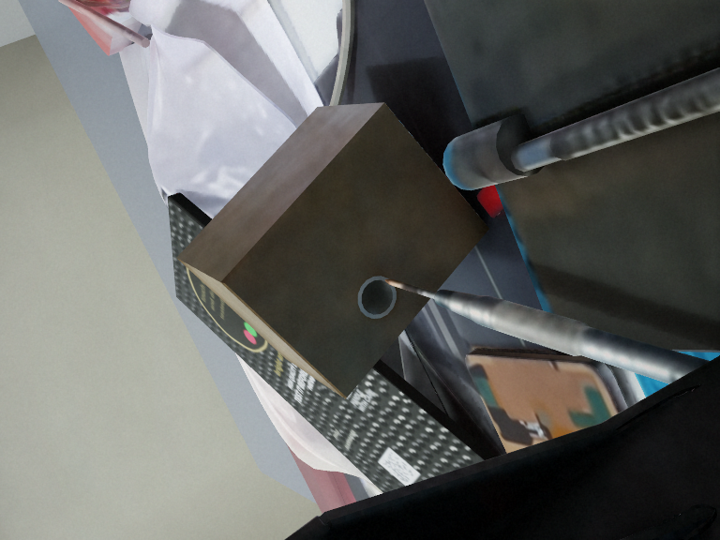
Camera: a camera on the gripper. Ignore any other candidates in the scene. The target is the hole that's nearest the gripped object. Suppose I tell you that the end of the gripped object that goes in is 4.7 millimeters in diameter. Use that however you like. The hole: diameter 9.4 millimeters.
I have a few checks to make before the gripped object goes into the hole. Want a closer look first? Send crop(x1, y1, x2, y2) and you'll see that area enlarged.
crop(340, 220, 460, 340)
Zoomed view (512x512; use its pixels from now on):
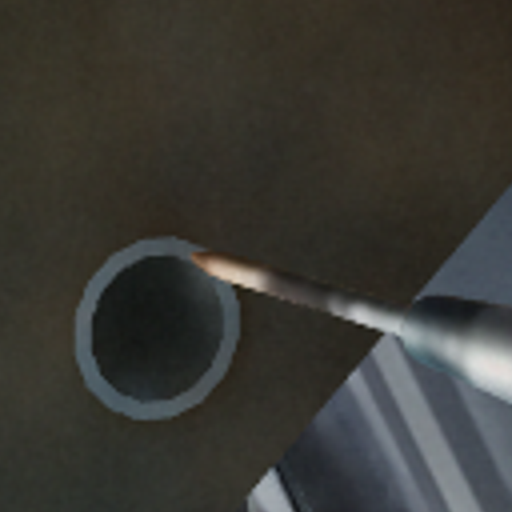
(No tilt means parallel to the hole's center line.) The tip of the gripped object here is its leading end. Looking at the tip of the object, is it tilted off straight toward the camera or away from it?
Toward
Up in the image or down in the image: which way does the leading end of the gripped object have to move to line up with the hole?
Down
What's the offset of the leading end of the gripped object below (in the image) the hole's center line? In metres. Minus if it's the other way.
-0.005
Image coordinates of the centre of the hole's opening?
[157, 328]
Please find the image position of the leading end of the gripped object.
[193, 256]
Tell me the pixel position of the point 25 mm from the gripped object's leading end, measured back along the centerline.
[430, 328]
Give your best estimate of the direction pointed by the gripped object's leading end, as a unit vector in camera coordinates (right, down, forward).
[-0.52, -0.15, 0.84]
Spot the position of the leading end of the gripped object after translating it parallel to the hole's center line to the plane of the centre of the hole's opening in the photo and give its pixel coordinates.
[179, 251]
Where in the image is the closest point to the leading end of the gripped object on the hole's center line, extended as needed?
[172, 334]
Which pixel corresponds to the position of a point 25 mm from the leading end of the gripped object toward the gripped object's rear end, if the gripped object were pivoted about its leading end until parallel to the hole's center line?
[397, 326]
